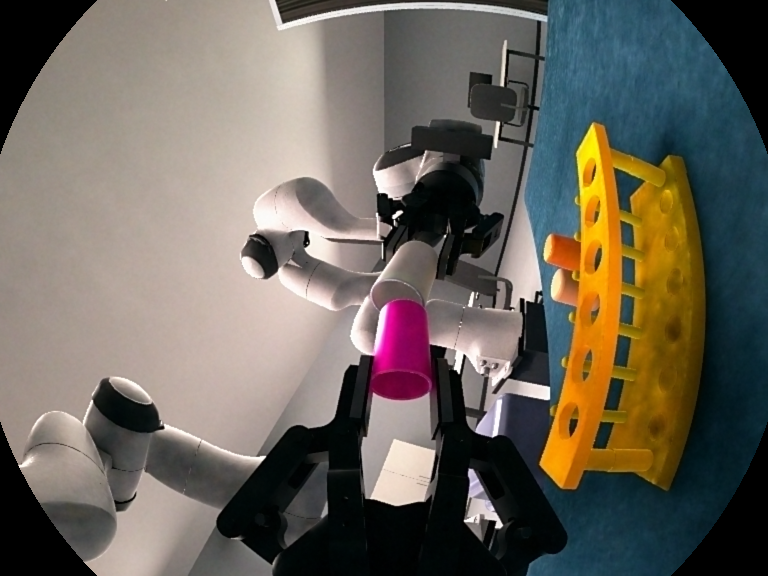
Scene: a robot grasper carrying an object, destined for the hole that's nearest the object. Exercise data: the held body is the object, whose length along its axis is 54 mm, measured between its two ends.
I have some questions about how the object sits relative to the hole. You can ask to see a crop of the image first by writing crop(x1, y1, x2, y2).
crop(300, 250, 480, 430)
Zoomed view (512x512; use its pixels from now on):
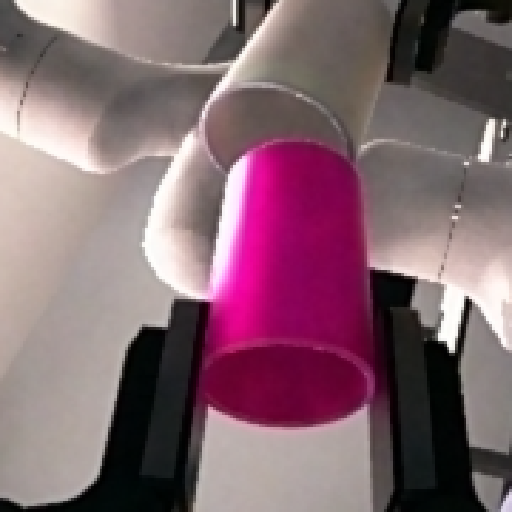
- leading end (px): [295, 179]
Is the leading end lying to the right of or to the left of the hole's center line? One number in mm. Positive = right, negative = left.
6.9
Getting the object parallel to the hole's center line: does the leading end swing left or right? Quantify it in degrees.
right, 15 degrees
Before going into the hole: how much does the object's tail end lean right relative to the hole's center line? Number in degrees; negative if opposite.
15
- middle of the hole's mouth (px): [275, 147]
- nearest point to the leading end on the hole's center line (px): [270, 158]
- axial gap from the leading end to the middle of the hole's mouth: 3.8 mm
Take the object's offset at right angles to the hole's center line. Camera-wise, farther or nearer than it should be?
Farther
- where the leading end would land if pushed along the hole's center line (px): [300, 168]
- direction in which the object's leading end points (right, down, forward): [0.07, -0.65, 0.75]
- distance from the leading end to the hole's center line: 7.6 mm
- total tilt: 15 degrees
